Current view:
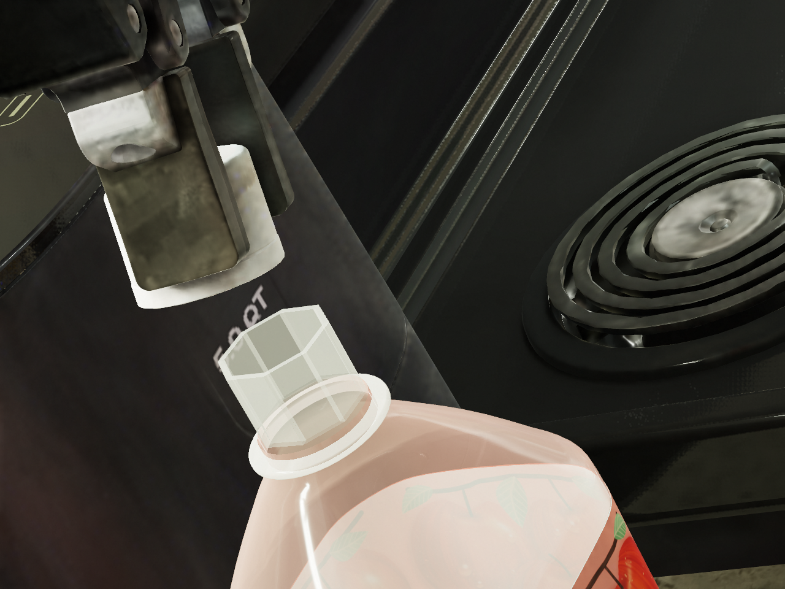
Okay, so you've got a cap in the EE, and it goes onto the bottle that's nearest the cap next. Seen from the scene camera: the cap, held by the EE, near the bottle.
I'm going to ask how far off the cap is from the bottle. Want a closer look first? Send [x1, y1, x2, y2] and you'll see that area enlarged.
[100, 130, 390, 420]
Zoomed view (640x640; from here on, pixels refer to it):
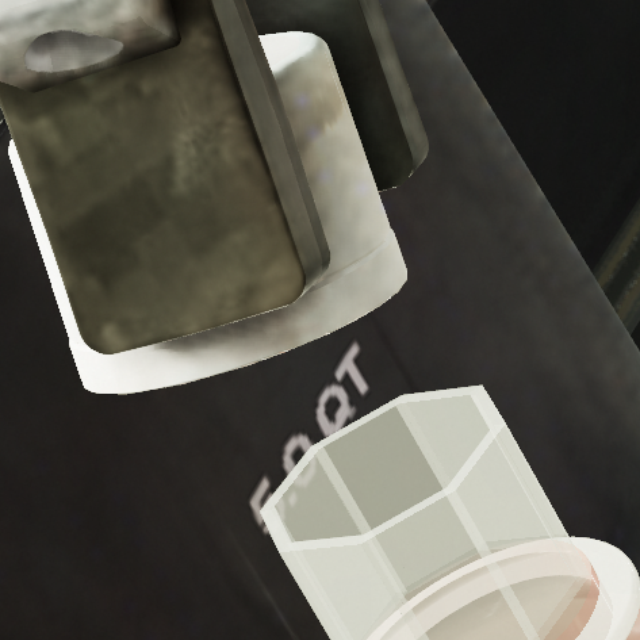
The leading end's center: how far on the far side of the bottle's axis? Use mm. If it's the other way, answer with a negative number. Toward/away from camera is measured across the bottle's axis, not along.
-4.2
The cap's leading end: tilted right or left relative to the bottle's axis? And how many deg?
Left, 11°
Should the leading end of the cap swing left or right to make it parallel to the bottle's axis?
Right
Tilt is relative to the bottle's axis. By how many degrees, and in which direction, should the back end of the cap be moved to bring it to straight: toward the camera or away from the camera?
11°, toward the camera
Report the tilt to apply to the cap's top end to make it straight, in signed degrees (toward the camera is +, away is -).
+11°
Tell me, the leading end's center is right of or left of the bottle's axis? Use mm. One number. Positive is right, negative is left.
-4.5
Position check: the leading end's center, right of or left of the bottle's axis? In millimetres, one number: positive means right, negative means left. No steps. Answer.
-4.5
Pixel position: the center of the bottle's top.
(382,466)
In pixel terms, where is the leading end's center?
(246,330)
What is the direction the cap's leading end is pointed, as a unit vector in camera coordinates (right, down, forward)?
[0.30, 0.93, 0.23]
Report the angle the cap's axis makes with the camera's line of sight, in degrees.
78°
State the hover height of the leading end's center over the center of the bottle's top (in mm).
20.2 mm
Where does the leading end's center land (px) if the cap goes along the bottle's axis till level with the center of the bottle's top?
(349,508)
